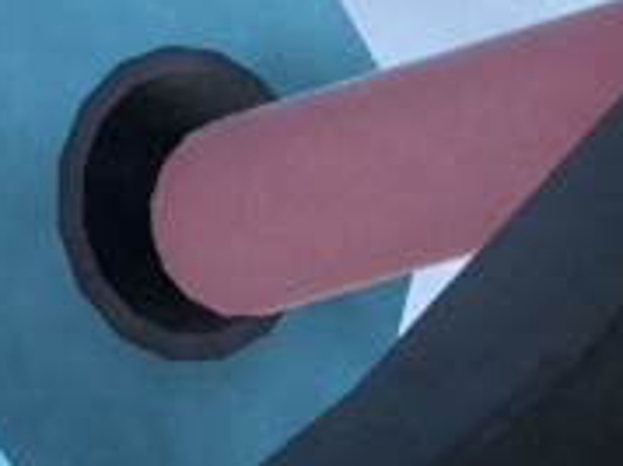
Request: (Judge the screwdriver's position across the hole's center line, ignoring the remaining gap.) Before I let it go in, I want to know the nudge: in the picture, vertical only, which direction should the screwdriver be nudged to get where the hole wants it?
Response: Up
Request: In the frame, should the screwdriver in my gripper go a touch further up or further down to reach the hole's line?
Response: up
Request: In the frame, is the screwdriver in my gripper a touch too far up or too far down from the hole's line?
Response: down
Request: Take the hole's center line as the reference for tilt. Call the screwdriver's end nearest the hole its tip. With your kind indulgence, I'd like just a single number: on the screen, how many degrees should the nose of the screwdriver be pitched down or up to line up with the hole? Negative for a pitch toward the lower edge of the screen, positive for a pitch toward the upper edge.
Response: +3.1°
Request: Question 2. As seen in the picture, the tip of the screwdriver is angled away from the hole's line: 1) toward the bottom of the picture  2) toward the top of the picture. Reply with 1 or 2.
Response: 1
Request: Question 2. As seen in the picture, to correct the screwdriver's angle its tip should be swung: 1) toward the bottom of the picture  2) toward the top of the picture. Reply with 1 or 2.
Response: 2
